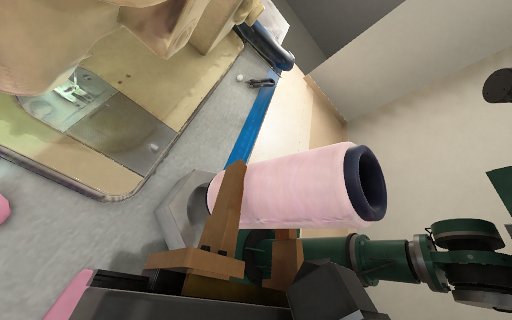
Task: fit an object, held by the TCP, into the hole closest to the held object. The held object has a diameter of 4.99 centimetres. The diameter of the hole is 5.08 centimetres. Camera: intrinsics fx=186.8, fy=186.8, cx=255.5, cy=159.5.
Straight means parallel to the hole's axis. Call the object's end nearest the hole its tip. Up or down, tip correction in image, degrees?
Down 6°

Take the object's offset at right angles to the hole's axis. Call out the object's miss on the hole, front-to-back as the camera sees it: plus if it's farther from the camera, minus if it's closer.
+4.1 mm

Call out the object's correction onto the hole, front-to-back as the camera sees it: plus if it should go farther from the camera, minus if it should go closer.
-4.1 mm

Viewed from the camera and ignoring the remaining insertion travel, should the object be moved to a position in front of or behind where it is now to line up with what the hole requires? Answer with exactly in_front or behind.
in_front

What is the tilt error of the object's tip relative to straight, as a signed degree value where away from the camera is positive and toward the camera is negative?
+4°

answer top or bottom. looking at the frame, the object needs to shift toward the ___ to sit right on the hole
bottom

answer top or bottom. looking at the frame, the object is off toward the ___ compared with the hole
top
